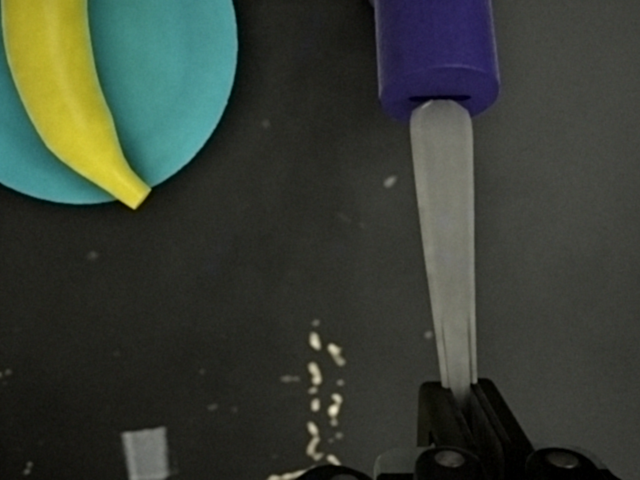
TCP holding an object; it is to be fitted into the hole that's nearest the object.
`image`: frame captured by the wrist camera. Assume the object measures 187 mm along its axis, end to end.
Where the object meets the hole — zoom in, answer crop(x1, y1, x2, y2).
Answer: crop(330, 50, 590, 310)
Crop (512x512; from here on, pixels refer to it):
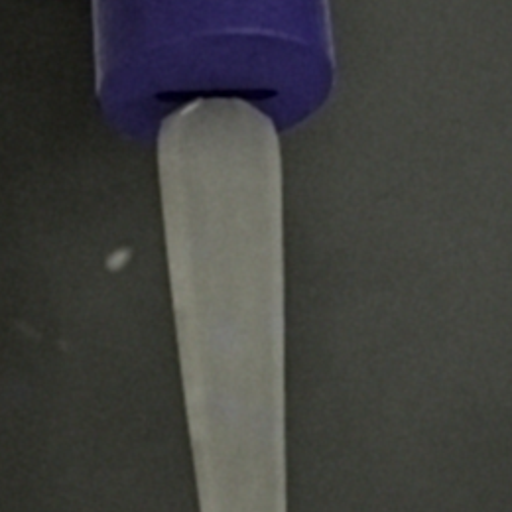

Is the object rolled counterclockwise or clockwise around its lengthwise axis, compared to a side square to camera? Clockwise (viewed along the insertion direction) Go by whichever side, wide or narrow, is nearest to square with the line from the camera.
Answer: Clockwise

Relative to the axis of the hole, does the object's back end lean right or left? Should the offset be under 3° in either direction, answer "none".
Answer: none

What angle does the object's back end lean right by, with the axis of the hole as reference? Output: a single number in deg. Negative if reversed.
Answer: -1

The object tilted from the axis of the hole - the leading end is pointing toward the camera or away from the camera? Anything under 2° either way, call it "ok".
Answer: ok

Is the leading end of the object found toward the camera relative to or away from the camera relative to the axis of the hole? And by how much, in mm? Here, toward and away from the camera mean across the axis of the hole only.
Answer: 0.6 mm toward

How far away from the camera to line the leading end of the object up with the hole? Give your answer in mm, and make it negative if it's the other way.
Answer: 0.6

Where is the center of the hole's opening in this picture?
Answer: (215, 95)

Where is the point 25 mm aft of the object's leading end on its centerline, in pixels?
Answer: (226, 274)

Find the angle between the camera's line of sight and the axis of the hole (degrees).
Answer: 61

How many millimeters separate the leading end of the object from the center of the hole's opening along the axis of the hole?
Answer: 1.1 mm

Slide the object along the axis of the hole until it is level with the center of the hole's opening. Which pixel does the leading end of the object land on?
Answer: (215, 93)
